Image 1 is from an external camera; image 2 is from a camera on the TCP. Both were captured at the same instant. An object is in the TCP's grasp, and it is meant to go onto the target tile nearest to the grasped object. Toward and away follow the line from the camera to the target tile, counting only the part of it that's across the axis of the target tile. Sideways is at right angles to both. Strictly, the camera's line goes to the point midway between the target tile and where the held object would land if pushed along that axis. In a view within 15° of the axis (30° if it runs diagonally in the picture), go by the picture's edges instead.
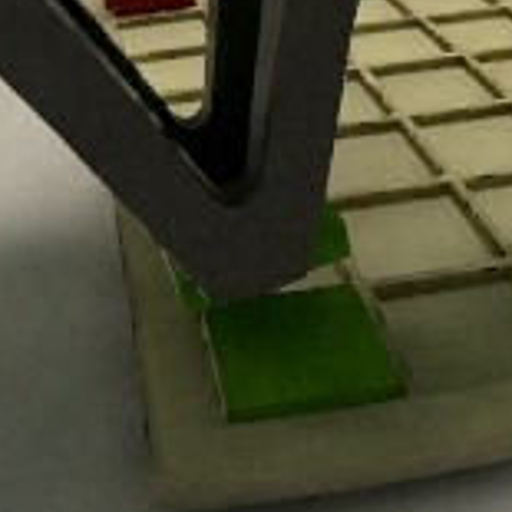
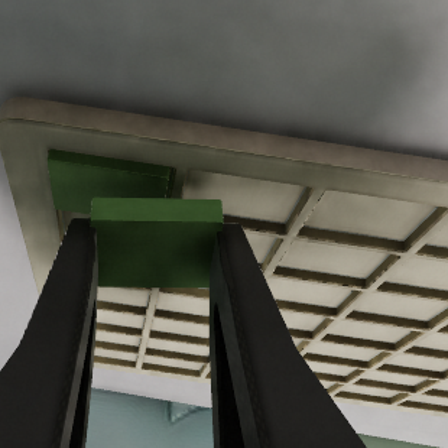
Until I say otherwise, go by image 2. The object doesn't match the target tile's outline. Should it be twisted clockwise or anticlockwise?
clockwise

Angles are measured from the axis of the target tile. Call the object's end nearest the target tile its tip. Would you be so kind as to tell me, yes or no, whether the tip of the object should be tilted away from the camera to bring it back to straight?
No

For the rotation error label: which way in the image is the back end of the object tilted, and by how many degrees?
Right, 6°

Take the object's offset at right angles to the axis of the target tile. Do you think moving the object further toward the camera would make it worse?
Yes

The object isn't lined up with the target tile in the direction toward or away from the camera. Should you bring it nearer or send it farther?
Farther

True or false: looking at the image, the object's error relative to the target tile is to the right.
True

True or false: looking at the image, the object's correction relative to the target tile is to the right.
False

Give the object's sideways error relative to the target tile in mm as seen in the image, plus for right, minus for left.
+11.5 mm
